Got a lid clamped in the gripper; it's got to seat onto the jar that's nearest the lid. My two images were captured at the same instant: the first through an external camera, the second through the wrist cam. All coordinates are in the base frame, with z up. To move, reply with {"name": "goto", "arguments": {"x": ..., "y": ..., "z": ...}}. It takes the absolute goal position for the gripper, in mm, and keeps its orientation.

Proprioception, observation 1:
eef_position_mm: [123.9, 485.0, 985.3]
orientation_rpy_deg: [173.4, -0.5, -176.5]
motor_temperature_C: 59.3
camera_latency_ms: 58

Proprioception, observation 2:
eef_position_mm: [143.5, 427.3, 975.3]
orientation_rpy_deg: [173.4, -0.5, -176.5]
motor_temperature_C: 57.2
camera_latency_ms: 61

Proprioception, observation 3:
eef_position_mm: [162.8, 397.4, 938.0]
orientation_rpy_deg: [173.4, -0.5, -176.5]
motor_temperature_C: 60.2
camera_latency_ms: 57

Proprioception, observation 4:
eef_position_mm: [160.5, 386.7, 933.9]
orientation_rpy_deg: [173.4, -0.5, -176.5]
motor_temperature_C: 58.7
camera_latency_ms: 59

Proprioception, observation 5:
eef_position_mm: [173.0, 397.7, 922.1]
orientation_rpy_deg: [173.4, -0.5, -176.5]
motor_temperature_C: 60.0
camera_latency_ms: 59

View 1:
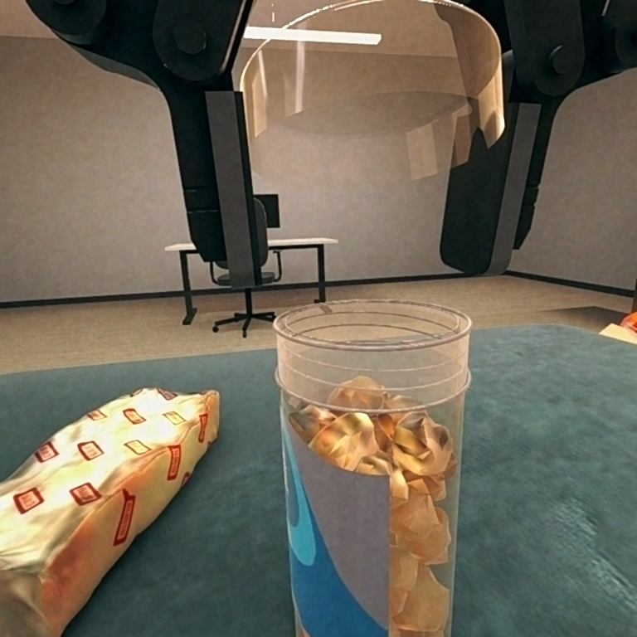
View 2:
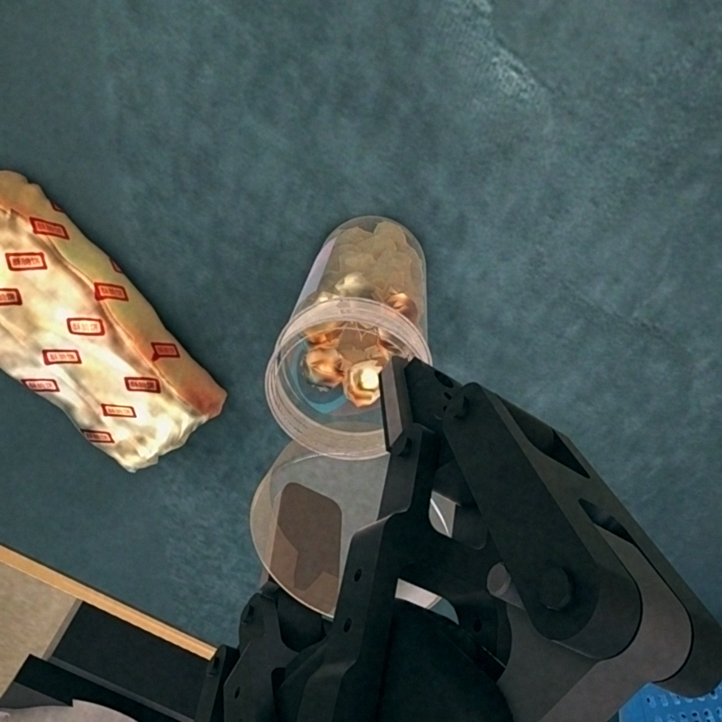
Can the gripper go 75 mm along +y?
{"name": "goto", "arguments": {"x": 173.0, "y": 472.7, "z": 922.1}}
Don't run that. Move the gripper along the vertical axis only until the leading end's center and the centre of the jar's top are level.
{"name": "goto", "arguments": {"x": 173.0, "y": 397.7, "z": 881.4}}
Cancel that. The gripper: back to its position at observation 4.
{"name": "goto", "arguments": {"x": 160.5, "y": 386.7, "z": 933.9}}
